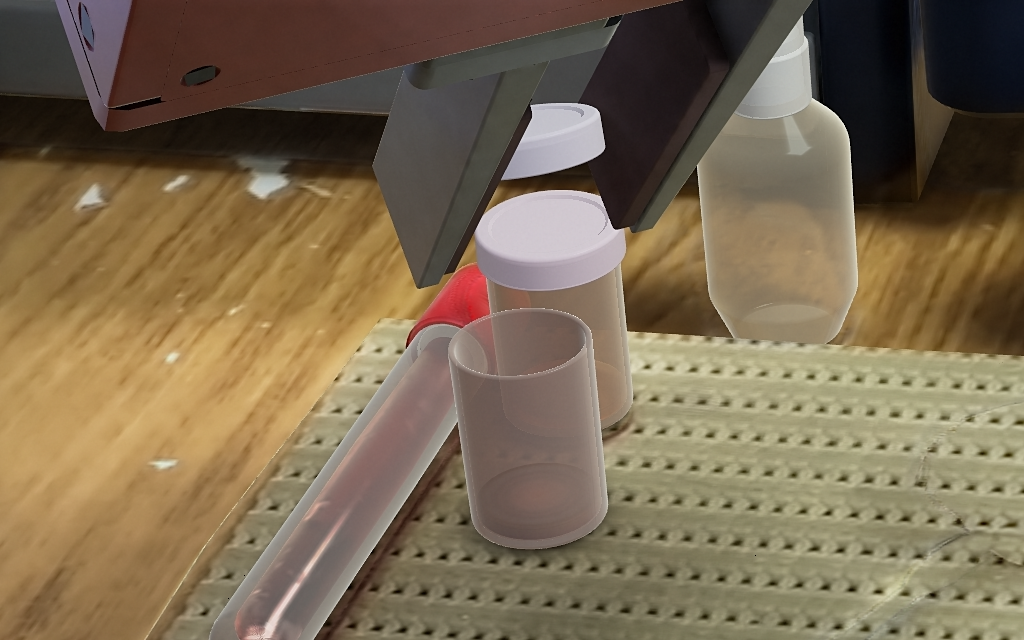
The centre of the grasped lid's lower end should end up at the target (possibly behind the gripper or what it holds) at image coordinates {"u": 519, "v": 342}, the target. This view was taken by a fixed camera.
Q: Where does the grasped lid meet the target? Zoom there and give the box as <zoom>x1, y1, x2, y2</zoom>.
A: <zoom>370, 130, 760, 520</zoom>
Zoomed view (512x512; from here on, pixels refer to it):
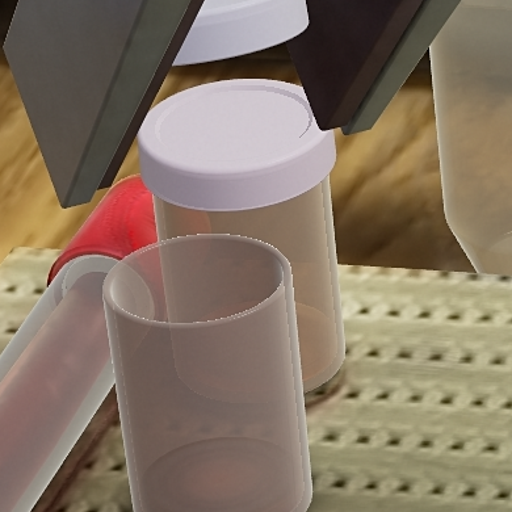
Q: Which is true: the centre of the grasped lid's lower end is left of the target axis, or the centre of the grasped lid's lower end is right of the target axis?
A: Right
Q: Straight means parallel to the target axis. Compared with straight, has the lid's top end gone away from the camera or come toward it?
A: Away
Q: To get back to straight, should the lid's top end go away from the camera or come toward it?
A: Toward
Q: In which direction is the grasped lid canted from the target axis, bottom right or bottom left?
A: Right
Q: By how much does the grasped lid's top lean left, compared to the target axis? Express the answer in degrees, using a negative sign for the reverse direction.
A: +2
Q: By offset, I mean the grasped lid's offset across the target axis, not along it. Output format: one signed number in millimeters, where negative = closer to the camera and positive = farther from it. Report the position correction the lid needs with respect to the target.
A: -3
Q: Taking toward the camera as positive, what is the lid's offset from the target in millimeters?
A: -3 mm
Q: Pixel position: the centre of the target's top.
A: (196, 278)
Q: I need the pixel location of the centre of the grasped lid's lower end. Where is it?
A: (203, 39)
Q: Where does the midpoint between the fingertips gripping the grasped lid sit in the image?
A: (190, 84)
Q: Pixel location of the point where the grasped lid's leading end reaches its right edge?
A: (309, 22)
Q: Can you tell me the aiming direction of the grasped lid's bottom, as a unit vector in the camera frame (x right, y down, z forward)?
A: [0.15, 0.95, 0.26]
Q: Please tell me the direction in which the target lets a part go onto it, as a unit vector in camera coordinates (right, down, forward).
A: [0.10, 0.87, 0.48]
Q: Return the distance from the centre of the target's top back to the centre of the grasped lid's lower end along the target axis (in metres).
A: 0.028 m
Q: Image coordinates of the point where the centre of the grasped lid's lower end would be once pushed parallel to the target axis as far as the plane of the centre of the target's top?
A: (228, 259)
